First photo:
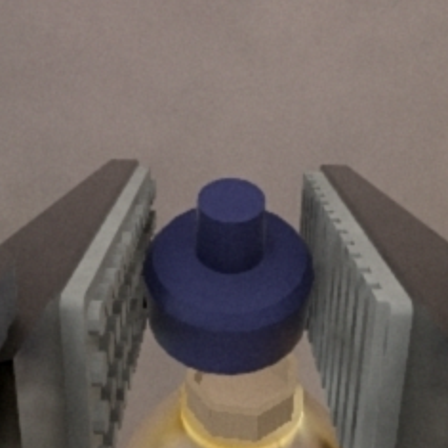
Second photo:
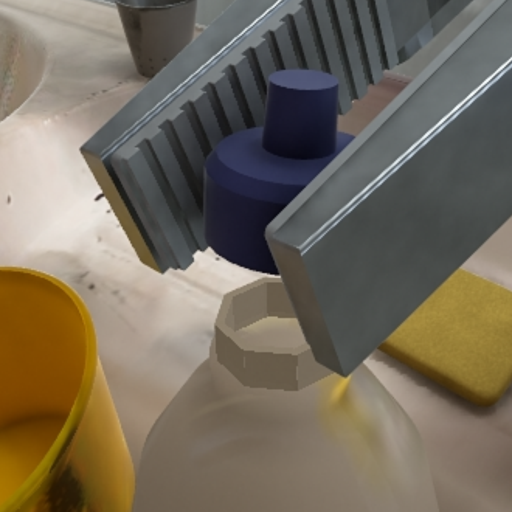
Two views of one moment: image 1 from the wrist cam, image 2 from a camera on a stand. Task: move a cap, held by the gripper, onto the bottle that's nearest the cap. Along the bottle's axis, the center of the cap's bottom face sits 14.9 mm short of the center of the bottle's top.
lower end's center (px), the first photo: [227, 307]
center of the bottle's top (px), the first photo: [243, 369]
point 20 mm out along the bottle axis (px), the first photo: [245, 280]
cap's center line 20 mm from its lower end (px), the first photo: [231, 210]
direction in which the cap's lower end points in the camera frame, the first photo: [-0.04, 0.70, 0.71]
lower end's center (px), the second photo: [293, 233]
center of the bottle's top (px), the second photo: [279, 313]
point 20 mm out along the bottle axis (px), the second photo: [276, 196]
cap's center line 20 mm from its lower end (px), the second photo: [302, 94]
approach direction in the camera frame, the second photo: [0.04, 0.83, 0.56]
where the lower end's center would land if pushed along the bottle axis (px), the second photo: [294, 318]
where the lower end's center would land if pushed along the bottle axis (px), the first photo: [227, 371]
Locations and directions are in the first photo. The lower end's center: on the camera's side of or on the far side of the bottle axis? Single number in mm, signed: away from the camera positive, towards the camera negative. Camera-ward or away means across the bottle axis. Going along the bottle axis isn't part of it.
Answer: -1
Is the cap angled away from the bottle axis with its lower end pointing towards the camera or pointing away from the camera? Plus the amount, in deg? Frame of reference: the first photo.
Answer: away, 7°
